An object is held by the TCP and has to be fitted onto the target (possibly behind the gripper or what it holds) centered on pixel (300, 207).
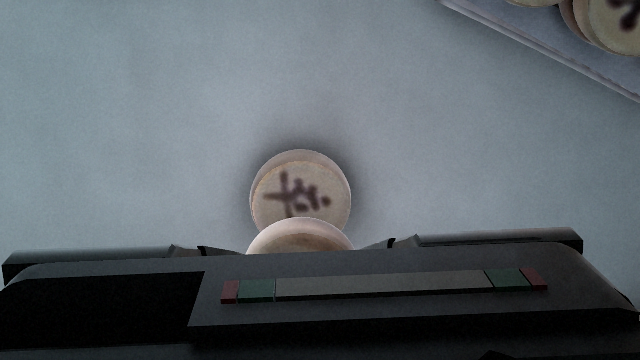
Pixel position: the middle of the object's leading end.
(301, 267)

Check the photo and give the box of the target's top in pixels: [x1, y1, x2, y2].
[250, 160, 350, 252]

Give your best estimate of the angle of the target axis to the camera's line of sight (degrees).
23°

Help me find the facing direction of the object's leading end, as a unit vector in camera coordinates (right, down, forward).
[-0.03, -0.33, 0.94]

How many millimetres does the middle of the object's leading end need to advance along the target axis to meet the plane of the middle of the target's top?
26.4 mm

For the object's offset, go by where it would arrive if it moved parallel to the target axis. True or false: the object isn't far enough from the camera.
False
